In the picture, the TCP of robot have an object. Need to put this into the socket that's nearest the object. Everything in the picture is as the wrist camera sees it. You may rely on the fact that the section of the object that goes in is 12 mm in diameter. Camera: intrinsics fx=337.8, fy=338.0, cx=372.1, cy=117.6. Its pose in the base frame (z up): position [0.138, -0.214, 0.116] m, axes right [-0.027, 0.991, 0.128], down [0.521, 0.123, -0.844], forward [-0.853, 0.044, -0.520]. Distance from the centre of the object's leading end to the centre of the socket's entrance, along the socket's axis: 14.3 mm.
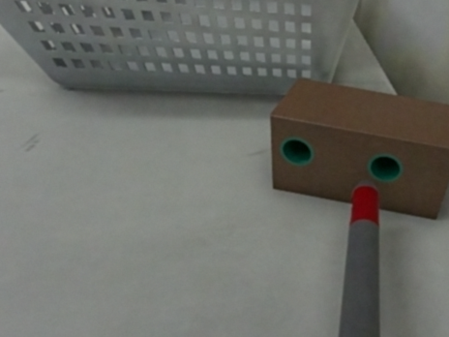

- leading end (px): (366, 186)
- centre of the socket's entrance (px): (385, 168)
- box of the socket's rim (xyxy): [370, 156, 399, 179]
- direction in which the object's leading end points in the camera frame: [0.01, -0.46, 0.89]
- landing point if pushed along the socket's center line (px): (370, 166)
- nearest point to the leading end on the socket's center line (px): (381, 188)
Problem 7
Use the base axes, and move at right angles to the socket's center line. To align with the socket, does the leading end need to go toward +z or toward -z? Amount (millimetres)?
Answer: +z, 1 mm
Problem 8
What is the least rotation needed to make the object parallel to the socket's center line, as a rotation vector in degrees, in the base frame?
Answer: [0, 4, -6]
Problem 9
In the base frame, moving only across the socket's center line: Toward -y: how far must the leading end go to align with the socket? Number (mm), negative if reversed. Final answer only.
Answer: -7
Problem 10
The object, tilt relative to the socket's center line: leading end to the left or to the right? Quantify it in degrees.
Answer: left, 6 deg
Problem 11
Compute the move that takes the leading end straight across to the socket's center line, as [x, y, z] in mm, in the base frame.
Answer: [0.8, 7.2, 0.5]
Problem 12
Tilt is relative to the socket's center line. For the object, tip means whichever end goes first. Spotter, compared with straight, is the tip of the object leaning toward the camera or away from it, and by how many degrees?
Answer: Away from the camera, 4°
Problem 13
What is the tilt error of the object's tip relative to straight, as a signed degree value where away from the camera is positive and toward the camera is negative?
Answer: +4°
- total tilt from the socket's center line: 8 deg
